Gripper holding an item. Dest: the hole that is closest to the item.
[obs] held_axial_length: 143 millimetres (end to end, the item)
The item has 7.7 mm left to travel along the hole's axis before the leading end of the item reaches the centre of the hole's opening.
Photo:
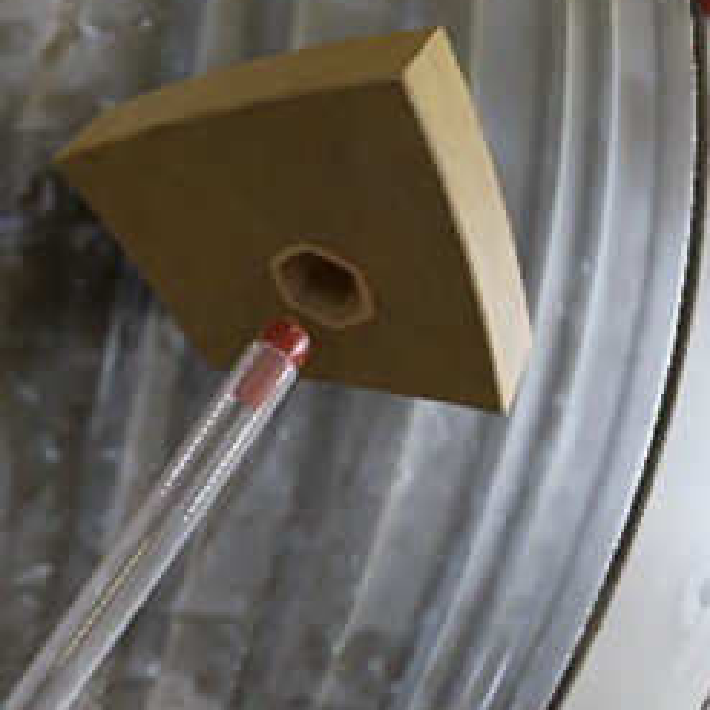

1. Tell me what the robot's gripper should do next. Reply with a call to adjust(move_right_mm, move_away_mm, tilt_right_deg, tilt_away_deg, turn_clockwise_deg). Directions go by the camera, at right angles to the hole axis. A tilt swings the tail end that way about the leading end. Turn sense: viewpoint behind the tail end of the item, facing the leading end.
adjust(0.1, -2.3, 0, -12, 0)
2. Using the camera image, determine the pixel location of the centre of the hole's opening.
(320, 287)
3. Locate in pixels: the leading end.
(293, 328)
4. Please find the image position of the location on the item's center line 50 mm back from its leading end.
(96, 617)
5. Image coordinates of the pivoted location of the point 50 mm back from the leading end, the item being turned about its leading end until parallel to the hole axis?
(98, 619)
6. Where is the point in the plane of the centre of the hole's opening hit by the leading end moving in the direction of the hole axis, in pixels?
(315, 295)
